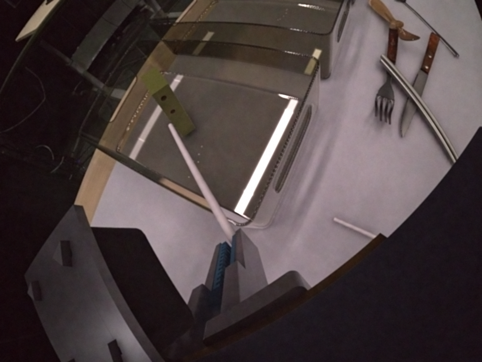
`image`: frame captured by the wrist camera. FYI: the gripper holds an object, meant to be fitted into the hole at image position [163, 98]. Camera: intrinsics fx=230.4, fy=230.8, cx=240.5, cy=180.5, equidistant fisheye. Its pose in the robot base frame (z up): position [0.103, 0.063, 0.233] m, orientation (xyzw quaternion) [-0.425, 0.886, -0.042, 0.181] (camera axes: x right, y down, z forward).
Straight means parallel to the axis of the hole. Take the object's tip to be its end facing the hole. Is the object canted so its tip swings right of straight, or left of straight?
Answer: Right

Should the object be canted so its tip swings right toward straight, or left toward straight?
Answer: Left

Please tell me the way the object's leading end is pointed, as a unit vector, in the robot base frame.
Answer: [0.98, -0.03, -0.17]

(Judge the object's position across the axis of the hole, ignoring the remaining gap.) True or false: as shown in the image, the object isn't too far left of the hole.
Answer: False

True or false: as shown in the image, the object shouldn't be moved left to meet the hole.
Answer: True

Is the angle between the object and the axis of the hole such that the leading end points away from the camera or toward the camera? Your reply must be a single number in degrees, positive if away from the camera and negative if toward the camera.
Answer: 10

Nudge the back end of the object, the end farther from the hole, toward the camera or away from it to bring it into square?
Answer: Away from it

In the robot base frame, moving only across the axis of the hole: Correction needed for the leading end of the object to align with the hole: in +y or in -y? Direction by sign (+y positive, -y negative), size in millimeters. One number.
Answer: -10

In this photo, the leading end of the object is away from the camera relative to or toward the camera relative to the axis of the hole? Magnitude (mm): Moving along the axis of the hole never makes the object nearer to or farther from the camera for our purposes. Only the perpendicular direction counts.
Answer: Away, 4 mm

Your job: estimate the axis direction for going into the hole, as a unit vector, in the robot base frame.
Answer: [1.00, -0.01, 0.00]
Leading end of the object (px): (170, 124)
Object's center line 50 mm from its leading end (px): (188, 159)
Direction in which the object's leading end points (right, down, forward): [-0.49, -0.71, 0.51]
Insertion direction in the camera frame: [-0.57, -0.74, 0.36]
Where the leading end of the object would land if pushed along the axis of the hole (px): (157, 105)
